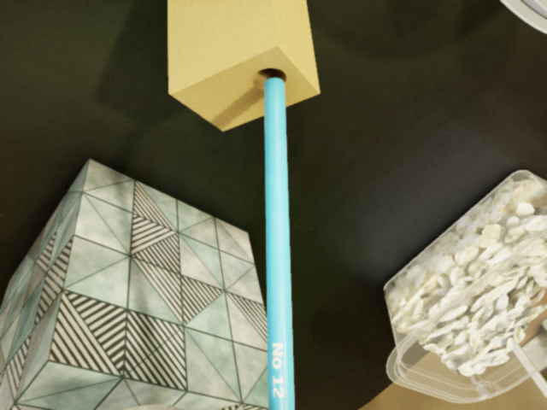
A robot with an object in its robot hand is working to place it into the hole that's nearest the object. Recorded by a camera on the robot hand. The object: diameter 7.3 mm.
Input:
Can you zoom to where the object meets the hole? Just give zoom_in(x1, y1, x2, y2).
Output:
zoom_in(220, 30, 350, 160)
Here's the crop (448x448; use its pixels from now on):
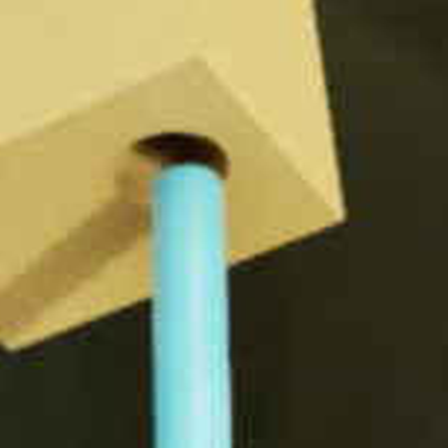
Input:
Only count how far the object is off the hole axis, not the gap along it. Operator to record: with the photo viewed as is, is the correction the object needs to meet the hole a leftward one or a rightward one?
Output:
Leftward
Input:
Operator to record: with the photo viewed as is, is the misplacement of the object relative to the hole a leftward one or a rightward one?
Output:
Rightward
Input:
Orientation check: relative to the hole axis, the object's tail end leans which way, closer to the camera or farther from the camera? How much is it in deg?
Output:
farther, 1 degree
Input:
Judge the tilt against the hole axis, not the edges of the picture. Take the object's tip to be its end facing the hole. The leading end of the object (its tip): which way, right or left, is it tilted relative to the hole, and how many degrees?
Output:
Right, 4°
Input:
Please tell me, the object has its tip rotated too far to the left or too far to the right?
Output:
Too far to the right.
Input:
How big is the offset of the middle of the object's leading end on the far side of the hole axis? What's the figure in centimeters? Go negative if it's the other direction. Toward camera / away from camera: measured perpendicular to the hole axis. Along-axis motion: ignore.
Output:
0.0
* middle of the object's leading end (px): (187, 180)
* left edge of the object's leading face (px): (151, 182)
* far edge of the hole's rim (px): (173, 207)
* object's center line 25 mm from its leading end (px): (192, 401)
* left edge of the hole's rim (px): (109, 178)
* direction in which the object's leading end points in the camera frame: [-0.02, -0.94, 0.34]
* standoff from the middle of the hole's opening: 0.1 cm
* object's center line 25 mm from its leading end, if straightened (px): (211, 397)
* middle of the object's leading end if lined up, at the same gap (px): (170, 182)
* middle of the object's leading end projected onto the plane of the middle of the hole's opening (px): (186, 169)
